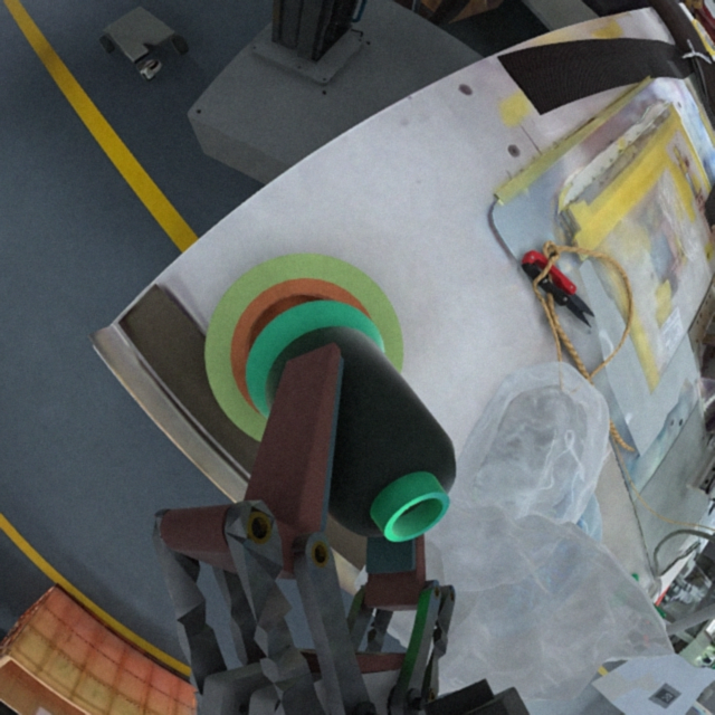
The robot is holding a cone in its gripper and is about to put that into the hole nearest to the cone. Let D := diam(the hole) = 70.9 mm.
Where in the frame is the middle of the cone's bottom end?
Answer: (317, 369)

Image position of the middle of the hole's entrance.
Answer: (306, 355)

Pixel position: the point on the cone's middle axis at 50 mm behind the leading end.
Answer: (355, 434)

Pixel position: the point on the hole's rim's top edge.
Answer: (305, 292)

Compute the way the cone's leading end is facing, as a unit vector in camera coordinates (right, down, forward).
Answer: [-0.38, -0.46, 0.80]

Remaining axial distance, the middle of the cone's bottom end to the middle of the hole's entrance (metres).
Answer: Can't tell exactly from nearly end-on: probably 0.018 to 0.040 m. A side view would settle it.

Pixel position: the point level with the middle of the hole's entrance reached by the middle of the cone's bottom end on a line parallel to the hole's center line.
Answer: (311, 360)

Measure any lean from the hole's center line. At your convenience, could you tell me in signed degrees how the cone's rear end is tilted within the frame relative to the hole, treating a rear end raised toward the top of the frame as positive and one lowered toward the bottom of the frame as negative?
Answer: -21°

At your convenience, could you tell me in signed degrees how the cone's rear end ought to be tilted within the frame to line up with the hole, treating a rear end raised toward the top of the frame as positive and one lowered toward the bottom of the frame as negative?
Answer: +21°

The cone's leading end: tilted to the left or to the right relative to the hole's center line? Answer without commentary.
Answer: left

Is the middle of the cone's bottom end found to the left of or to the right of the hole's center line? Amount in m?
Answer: right, 0.003 m

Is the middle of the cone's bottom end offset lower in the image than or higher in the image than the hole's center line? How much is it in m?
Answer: lower, 0.003 m
